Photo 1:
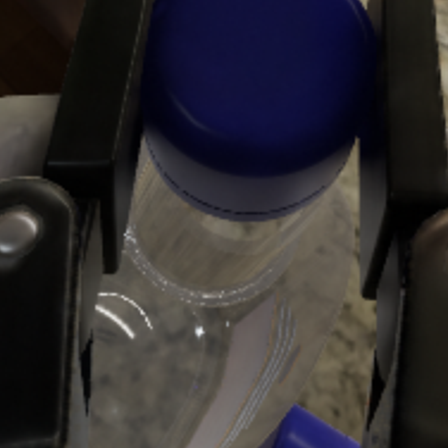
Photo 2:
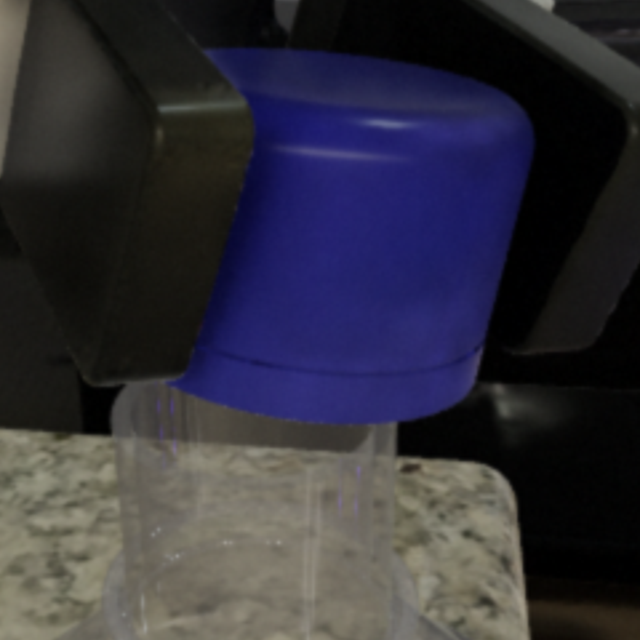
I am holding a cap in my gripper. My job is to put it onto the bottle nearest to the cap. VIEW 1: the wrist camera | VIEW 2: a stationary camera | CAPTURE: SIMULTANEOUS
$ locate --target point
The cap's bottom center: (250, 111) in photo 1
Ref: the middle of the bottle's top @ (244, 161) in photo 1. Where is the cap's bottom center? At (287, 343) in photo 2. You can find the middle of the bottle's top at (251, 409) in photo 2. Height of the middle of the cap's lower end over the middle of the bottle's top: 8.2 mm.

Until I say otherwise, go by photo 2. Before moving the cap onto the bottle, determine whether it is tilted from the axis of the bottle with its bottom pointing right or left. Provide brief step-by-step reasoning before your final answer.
Bottom at (287, 343)
20 mm back along its center line: (328, 104)
If it were straight, that would be at (287, 108)
The difference has a component of 42.1 px right
At about 13.52 px/mm, that's 42.1 / 13.52 = 3.1 mm
Its rear end leans asin(3.1 / 20) = 9° that way, so its bottom points left
Answer: left

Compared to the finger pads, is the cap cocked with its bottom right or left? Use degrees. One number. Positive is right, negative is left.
0

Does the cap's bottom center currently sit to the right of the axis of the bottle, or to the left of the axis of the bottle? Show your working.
Bottom at (287, 343), bottle at (251, 409)
Gap along the axis ≈ 8.2 mm
Pushed straight on, it lands at (287, 427)
Its miss has a component of 36.7 px right
Scale that way ≈ 11.53 px/mm
Offset = 36.7 / 11.53 = 3.2 mm
Answer: right

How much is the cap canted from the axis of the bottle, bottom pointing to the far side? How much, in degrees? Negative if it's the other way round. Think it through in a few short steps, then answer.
If it were straight, the cap would be seen about 63° from end-on
It's seen about 68° from end-on
Its rear end leans 68 - 63 = 5° to the far side, so its bottom points to the near side
Answer: -5

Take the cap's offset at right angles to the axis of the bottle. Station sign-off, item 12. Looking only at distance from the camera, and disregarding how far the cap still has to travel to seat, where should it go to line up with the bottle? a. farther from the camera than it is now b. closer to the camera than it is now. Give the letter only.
a

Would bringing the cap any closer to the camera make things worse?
Yes
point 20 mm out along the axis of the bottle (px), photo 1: (280, 111)
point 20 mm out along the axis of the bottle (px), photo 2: (246, 199)
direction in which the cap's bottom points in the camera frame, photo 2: [-0.07, 0.91, 0.41]
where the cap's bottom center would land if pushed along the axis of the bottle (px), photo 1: (237, 131)
